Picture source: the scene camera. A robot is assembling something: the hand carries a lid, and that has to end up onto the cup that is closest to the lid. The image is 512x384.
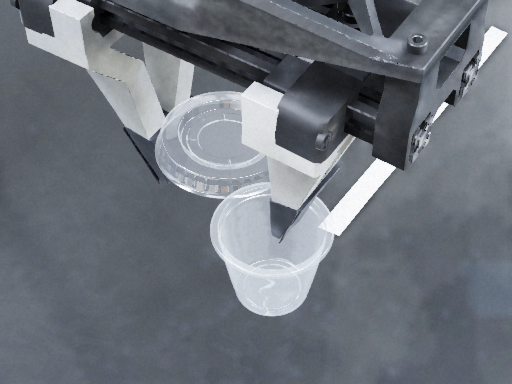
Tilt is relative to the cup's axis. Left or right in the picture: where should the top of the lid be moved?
Left

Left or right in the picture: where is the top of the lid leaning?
Right

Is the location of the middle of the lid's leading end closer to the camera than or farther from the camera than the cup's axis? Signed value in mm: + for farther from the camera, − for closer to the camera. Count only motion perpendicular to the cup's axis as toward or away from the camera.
+7.0

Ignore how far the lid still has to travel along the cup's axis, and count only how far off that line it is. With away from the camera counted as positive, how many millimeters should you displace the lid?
-7.0 mm

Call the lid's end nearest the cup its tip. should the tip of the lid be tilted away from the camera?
yes

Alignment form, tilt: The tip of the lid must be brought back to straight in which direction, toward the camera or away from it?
The tip must be brought back 3° away from the camera.
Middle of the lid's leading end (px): [226, 149]
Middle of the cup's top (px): [272, 226]
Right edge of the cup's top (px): [335, 225]
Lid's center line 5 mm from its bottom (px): [226, 137]
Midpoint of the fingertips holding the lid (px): [229, 198]
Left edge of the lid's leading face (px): [154, 148]
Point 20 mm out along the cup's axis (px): [272, 188]
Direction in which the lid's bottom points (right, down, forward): [-0.03, 0.71, 0.70]
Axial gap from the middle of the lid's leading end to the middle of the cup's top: 31.9 mm
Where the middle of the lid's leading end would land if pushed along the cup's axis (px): [228, 211]
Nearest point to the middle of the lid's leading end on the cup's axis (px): [272, 163]
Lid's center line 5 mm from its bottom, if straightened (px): [225, 138]
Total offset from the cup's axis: 16.8 mm
